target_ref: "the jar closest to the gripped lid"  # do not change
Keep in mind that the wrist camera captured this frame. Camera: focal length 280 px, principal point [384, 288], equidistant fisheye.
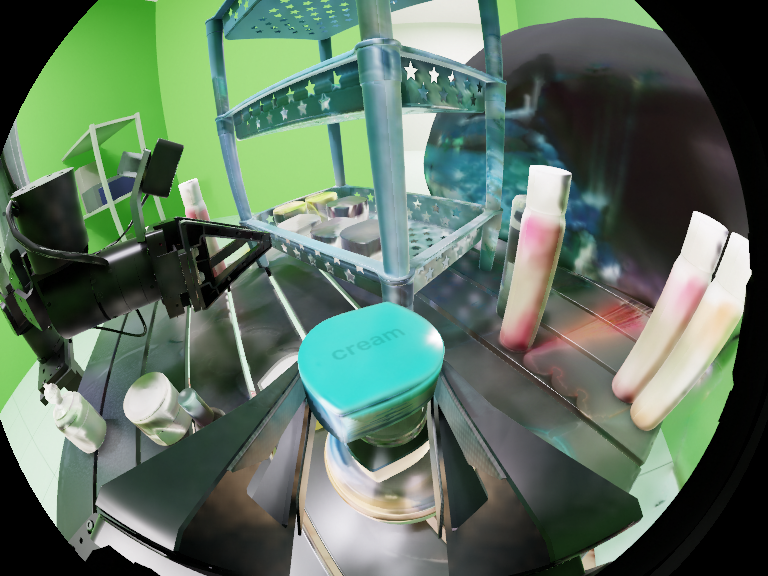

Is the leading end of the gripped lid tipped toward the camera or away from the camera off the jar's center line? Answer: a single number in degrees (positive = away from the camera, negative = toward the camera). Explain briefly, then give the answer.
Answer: If it were straight, the gripped lid would be seen about 38° from end-on
It's seen about 45° from end-on
Its top leans 45 - 38 = 7° away from the camera, so its leading end points toward the camera
So: -7
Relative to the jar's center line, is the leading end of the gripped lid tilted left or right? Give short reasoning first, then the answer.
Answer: Leading end at [371, 375]
10 mm back along its center line: [371, 354]
If it were straight, that would be at [368, 357]
The difference has a component of 3.0 px right
At about 2.93 px/mm, that's 3.0 / 2.93 = 1.0 mm
Its top leans asin(1.0 / 10) = 6° that way, so its leading end points left
So: Left
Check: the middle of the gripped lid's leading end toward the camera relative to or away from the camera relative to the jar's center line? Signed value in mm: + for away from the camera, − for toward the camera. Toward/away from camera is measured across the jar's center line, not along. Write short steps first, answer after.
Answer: Leading end at [371, 375], jar at [386, 402]
Gap along the axis ≈ 24.6 mm
Pushed straight on, it lands at [377, 409]
Its miss has a component of 5.1 px toward the camera
Scale that way ≈ 1.91 px/mm
Offset = 5.1 / 1.91 = 2.7 mm
So: -2.7
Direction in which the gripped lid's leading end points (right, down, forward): [-0.01, 0.89, 0.45]
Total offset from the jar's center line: 4.9 mm
